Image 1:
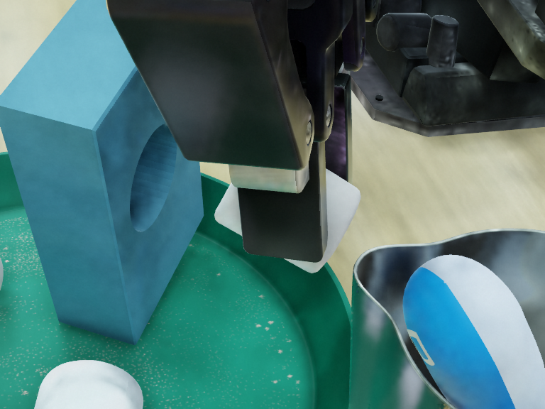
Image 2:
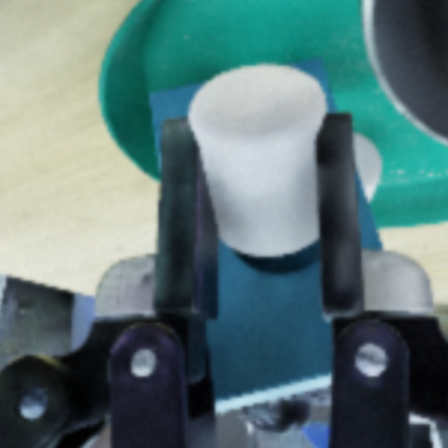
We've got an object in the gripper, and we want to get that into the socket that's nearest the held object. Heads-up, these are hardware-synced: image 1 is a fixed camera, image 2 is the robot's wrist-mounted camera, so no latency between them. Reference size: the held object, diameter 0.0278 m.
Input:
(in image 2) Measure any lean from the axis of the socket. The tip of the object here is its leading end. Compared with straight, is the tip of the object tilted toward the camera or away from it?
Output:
The tip is tilted 21.7° toward the camera.

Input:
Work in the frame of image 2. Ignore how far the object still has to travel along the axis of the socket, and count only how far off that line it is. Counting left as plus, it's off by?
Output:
1.8 mm

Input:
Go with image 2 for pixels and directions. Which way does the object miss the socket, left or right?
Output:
left

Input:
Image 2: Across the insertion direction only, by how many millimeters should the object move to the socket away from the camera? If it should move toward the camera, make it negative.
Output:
+8.1 mm
